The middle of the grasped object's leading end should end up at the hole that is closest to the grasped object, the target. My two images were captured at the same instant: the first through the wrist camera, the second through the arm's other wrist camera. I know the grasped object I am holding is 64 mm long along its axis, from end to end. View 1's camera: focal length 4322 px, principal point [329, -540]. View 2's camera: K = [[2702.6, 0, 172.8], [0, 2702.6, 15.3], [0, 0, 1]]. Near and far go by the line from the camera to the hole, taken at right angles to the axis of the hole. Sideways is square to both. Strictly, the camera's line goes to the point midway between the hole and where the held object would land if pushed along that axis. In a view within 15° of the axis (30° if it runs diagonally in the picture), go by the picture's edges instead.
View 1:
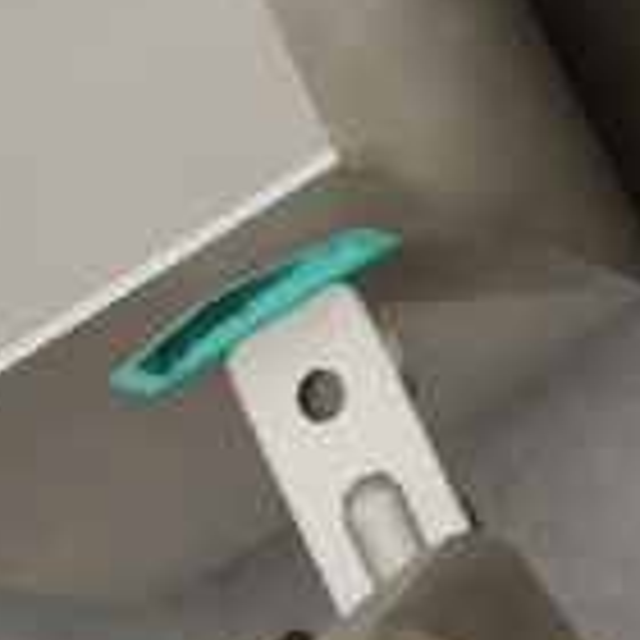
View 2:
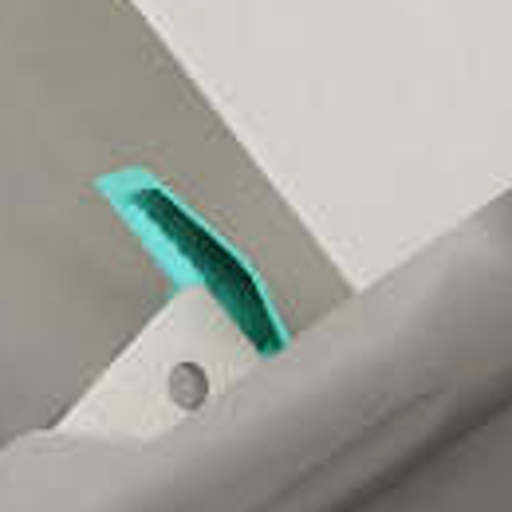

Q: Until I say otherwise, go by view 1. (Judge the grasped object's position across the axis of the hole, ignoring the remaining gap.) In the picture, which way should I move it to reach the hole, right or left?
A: left
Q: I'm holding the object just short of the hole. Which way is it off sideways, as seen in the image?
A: Right.
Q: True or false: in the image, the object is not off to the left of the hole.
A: True
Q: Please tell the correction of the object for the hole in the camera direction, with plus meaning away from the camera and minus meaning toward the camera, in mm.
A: +2 mm
